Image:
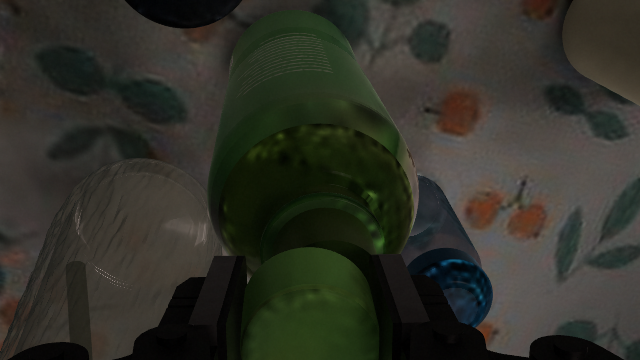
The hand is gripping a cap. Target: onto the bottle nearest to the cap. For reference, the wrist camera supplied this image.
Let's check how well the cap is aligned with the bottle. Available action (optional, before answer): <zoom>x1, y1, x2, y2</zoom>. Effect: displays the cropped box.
<zoom>190, 40, 510, 360</zoom>
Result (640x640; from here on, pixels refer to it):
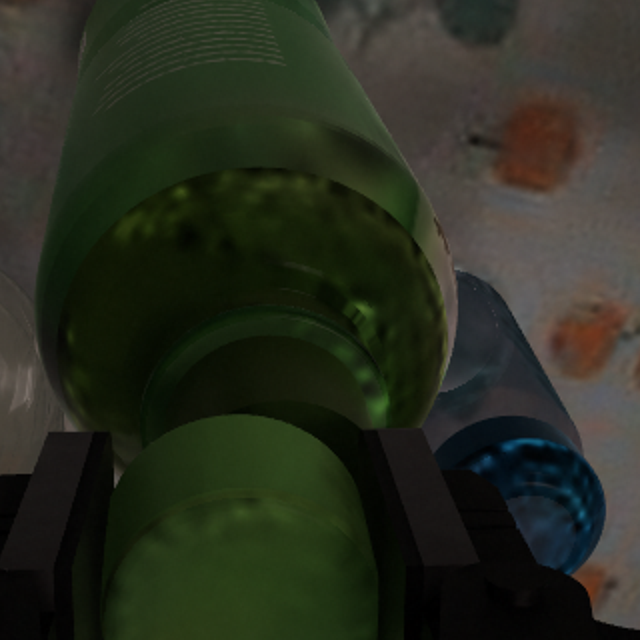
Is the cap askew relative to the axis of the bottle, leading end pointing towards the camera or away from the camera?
Away
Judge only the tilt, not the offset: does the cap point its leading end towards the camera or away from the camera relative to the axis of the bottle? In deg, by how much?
3.6 degrees away
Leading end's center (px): (235, 531)
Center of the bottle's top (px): (278, 499)
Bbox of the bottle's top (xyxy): [166, 400, 389, 591]
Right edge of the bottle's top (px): (389, 484)
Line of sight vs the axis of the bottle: 32.7 degrees
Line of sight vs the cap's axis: 30.2 degrees
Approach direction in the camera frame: [-0.08, -0.40, 0.92]
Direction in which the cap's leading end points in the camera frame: [-0.06, -0.34, 0.94]
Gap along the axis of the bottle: 5.8 mm
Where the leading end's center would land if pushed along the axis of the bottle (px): (232, 503)
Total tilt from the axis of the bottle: 3.6 degrees
